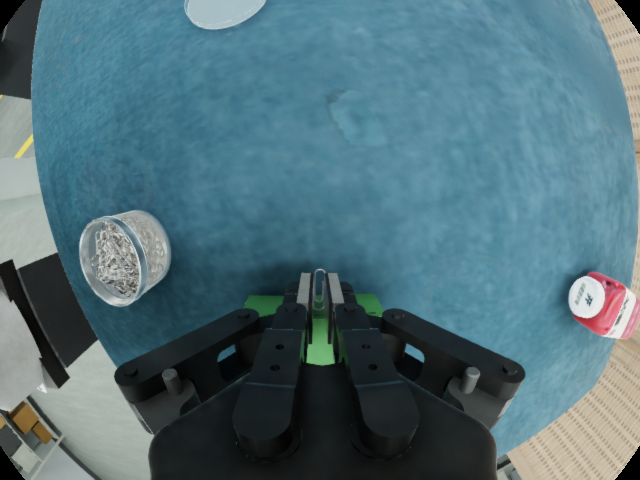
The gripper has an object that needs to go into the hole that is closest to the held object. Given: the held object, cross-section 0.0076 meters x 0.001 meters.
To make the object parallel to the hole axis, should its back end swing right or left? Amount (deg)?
left, 1°
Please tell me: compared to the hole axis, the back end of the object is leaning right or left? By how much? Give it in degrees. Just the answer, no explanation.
right, 1°
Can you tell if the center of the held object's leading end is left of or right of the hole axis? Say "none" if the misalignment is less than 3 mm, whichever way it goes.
none
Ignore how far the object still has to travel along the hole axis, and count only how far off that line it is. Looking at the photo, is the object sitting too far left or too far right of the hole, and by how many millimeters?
Too far left, 0.9 mm
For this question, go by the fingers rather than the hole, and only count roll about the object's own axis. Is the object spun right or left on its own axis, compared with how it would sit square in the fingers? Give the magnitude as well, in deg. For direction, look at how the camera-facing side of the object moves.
Hard to tell from this view: somewhere between 5° left and 32° right. A closer look or another angle would help.
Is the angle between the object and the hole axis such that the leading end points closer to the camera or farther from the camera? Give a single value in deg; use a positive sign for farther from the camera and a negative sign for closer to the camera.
11
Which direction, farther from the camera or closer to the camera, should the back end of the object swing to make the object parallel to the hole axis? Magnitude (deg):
farther, 11°
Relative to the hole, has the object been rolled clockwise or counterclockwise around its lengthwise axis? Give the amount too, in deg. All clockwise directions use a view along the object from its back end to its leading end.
Hard to tell from this view: somewhere between 26° clockwise and 11° counterclockwise. I'd look again from closer, or from another side.
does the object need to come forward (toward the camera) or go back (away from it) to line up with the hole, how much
forward, 5.0 mm
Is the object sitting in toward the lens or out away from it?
out
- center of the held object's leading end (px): (318, 310)
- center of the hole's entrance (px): (320, 315)
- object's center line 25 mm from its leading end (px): (319, 274)
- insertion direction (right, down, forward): [0.00, 0.97, 0.23]
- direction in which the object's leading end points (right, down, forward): [-0.02, 0.91, 0.41]
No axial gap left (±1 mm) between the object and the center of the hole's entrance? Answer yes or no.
yes
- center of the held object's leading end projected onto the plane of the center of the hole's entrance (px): (318, 311)
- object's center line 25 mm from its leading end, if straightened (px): (318, 271)
